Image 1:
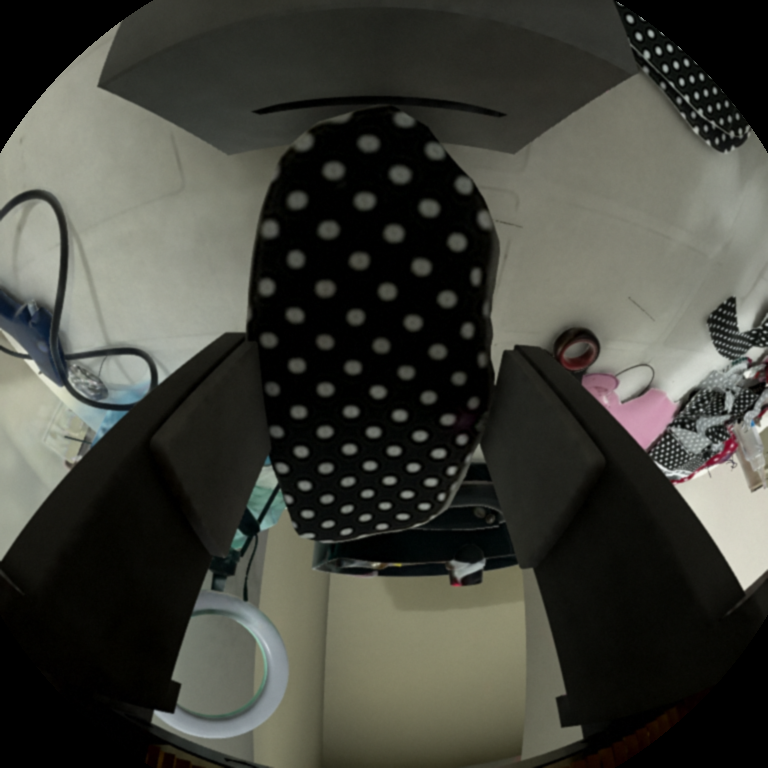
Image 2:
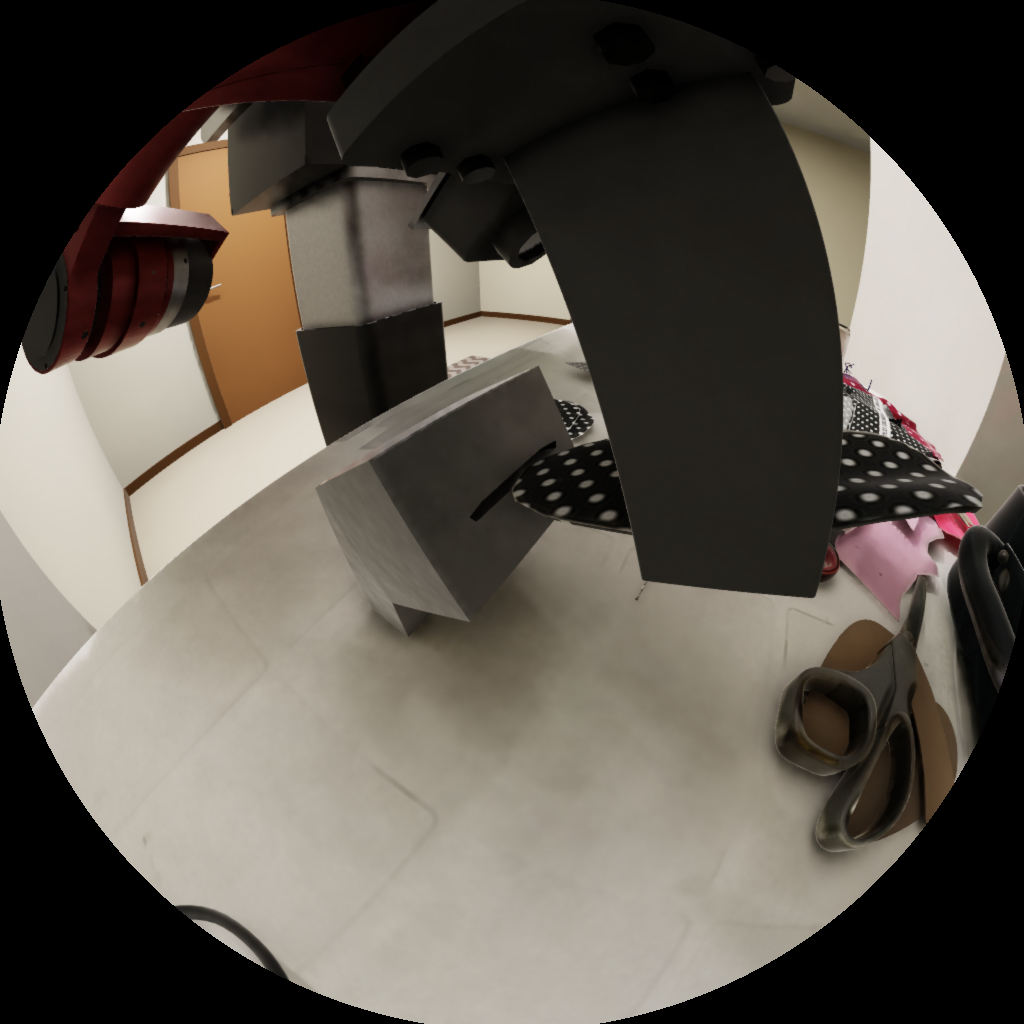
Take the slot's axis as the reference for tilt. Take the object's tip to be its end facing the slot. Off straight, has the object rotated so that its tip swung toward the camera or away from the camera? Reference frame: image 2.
Toward the camera
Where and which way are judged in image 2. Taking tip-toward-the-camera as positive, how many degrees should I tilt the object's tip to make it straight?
-1.9 degrees
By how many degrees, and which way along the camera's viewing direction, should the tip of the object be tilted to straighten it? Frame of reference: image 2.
1.9° away from the camera
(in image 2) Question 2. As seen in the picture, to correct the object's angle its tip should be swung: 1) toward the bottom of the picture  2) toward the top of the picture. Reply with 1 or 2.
1
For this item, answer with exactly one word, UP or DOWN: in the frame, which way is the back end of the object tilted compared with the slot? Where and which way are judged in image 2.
DOWN
